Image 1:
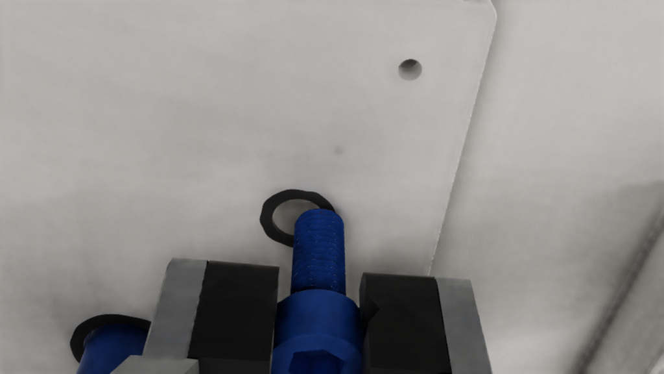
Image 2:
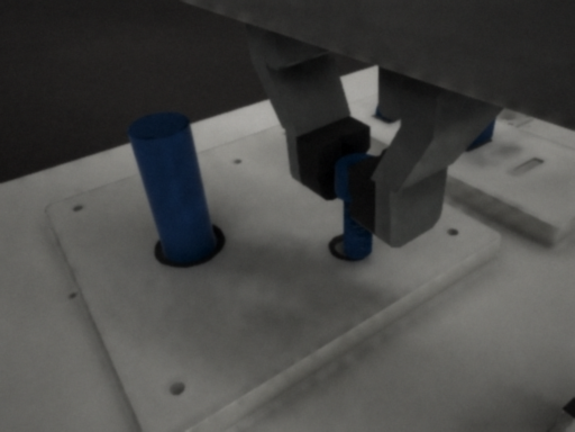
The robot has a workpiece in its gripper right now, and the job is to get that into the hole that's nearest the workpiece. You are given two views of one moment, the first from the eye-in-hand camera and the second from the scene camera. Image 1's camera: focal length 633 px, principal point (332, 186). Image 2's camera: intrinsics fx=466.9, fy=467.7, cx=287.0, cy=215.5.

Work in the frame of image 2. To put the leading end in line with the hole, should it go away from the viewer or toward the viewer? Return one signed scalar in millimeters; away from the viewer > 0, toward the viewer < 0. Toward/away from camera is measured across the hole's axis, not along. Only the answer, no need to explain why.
2.6
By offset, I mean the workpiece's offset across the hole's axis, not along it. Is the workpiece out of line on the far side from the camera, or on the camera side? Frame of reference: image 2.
On the camera side, 2.6 mm.
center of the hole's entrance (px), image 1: (298, 219)
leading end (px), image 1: (319, 225)
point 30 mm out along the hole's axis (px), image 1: (289, 369)
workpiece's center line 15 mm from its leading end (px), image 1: (317, 291)
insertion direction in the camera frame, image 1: [0.00, -0.60, 0.80]
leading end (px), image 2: (357, 250)
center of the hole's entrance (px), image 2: (349, 246)
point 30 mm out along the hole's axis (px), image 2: (351, 157)
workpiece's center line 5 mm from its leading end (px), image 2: (357, 236)
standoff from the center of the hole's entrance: 1.0 mm
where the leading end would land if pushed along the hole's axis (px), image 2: (357, 252)
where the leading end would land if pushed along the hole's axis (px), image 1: (319, 221)
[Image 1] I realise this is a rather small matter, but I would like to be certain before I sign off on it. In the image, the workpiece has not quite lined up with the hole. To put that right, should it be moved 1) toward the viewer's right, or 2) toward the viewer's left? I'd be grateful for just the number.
2
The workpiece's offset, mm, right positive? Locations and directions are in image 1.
3.5 mm
